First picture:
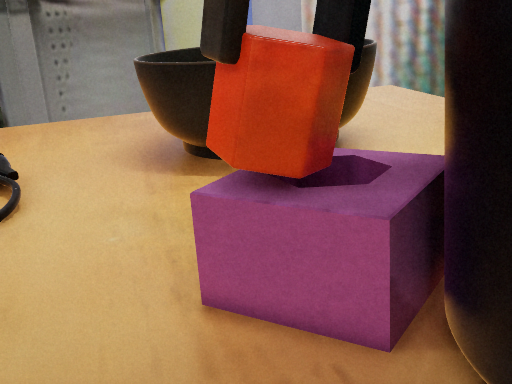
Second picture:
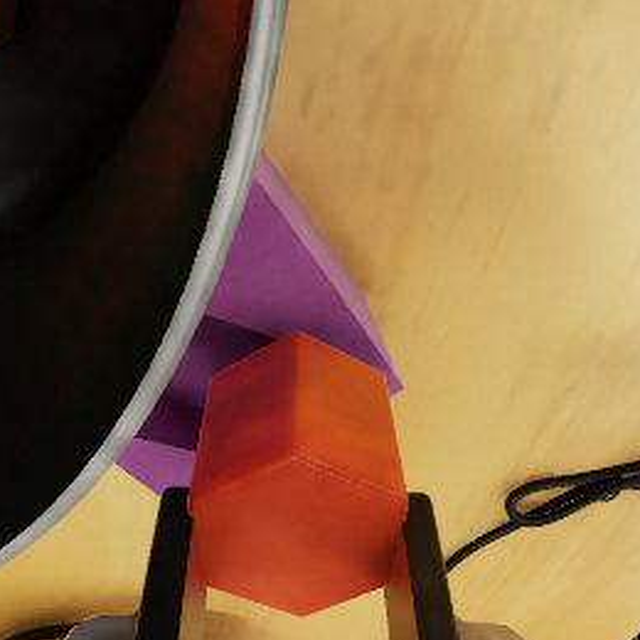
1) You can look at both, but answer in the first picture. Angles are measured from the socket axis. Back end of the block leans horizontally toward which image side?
Right
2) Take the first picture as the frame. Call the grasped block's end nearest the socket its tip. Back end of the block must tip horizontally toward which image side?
Left
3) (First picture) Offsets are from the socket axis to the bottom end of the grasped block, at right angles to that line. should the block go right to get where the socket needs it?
yes
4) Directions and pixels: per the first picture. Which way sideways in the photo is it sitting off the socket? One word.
left
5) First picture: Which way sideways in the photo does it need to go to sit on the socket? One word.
right
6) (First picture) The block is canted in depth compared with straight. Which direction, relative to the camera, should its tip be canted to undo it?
Toward the camera
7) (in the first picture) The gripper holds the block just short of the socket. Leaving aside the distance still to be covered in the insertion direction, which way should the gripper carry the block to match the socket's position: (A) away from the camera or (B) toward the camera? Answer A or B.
A
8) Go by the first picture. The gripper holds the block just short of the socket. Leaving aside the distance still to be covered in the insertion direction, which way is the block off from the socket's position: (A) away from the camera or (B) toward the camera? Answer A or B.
B
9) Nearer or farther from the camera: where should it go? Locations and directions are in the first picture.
farther
